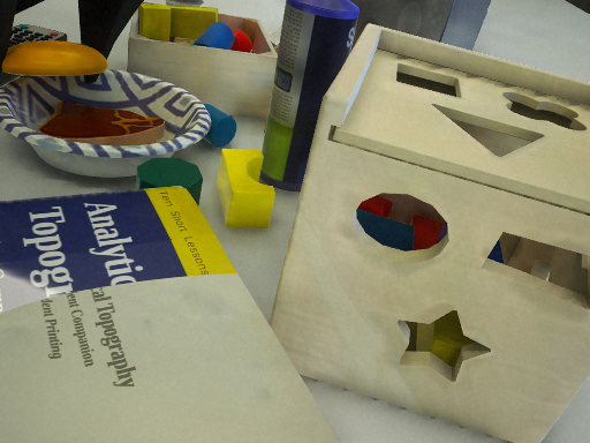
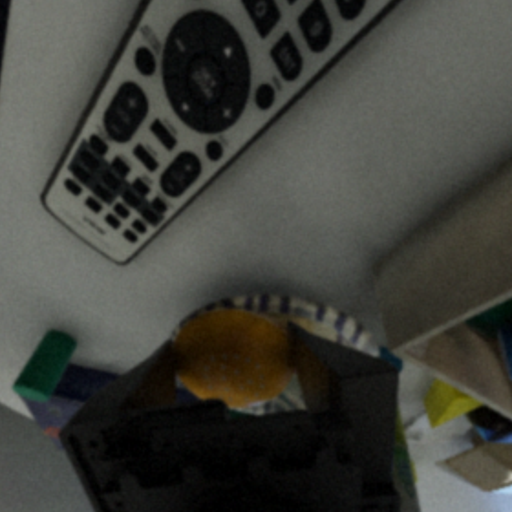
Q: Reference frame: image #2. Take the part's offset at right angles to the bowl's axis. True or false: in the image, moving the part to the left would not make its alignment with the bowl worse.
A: False
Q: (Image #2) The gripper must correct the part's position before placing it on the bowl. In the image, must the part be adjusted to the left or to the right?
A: To the right
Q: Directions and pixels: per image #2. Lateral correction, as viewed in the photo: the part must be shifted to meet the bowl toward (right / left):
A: Right
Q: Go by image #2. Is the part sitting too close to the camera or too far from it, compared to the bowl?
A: Too close
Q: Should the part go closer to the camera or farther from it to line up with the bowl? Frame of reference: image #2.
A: Farther
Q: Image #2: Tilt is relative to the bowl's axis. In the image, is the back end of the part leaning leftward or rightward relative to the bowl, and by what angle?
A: Rightward, 2°
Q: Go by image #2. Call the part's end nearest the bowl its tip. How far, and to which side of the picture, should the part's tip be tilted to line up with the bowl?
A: 2° to the right
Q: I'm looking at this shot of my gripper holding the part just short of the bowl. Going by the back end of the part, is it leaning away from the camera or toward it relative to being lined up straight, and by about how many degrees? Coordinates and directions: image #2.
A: Toward the camera, 15°
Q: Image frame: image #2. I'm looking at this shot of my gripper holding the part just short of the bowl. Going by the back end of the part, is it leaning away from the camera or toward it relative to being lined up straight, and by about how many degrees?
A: Toward the camera, 15°
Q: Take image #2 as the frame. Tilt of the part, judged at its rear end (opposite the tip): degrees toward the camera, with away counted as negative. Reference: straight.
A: 15°
